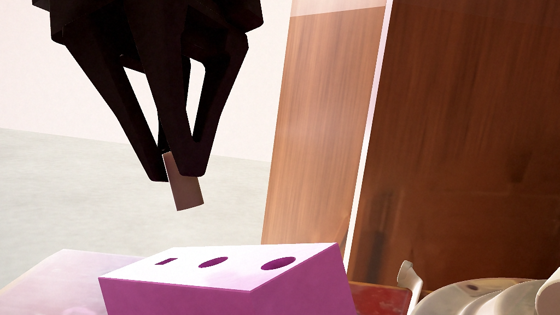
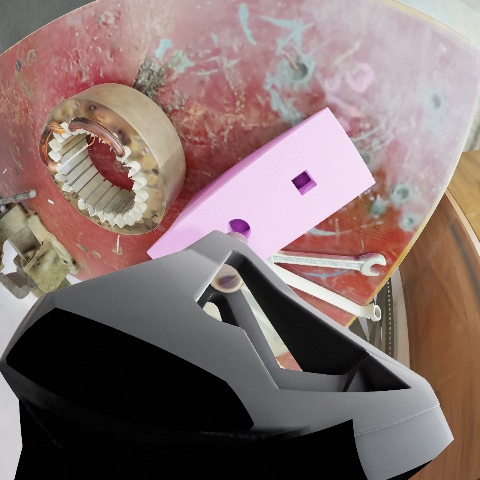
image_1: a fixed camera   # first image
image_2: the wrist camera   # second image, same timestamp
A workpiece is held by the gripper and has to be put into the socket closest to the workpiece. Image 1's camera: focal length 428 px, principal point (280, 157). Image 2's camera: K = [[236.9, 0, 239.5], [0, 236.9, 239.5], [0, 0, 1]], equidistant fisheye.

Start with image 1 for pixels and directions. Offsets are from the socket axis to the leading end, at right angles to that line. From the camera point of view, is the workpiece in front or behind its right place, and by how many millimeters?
Behind, 1.7 mm
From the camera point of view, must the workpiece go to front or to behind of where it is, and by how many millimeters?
To front, 1.7 mm
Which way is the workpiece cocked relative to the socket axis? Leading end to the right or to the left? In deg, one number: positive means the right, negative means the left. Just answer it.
-1
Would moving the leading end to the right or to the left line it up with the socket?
right
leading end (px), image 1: (190, 207)
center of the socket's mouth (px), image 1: (213, 262)
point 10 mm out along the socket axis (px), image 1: (207, 241)
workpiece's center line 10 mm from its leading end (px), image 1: (185, 186)
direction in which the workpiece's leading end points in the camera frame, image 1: [0.25, 0.97, 0.00]
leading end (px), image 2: (233, 245)
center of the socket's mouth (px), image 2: (237, 231)
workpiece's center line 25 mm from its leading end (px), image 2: (226, 274)
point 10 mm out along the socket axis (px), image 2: (235, 237)
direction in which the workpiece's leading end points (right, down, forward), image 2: [0.08, -0.40, 0.91]
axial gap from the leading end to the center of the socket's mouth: 27.4 mm
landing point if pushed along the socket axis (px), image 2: (239, 224)
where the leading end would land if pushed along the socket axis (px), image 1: (205, 263)
